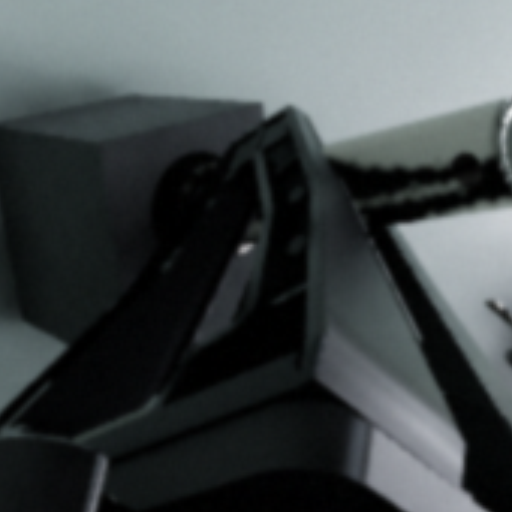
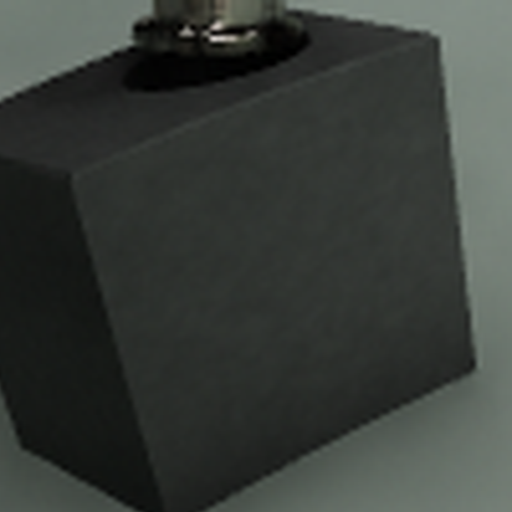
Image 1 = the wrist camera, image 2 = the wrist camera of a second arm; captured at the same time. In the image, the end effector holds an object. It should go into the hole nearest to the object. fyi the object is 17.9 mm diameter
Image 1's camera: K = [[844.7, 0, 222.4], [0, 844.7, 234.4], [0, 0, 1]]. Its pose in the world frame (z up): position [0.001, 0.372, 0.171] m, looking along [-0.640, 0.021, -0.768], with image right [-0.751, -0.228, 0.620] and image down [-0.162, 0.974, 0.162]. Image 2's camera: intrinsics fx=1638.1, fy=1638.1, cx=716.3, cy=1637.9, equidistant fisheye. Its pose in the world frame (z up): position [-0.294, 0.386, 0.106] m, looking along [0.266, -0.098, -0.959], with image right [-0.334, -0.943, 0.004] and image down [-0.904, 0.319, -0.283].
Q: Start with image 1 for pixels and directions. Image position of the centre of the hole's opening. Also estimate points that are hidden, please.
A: (198, 207)
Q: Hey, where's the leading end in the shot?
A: (216, 211)
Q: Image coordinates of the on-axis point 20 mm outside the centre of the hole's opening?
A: (269, 224)
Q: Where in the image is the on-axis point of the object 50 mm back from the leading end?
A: (440, 167)
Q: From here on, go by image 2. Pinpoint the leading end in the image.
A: (214, 41)
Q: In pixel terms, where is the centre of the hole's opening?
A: (215, 58)
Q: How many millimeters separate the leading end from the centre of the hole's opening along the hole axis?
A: 2.8 mm
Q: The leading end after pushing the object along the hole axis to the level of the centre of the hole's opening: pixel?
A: (218, 62)
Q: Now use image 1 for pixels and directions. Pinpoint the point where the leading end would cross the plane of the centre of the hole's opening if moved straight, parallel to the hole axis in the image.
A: (207, 209)
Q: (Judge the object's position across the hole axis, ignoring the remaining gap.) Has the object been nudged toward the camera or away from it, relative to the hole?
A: Away from it
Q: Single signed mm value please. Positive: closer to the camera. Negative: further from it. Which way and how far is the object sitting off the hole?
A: -2.3
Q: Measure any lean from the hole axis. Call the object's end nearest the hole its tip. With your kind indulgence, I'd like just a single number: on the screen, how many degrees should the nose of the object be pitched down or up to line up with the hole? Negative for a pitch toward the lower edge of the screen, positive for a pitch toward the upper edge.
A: +15°
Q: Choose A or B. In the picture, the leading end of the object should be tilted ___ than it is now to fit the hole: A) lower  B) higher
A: B
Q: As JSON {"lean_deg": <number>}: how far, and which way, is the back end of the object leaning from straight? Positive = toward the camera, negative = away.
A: {"lean_deg": 3}
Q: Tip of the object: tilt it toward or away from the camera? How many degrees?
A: Toward, 3°
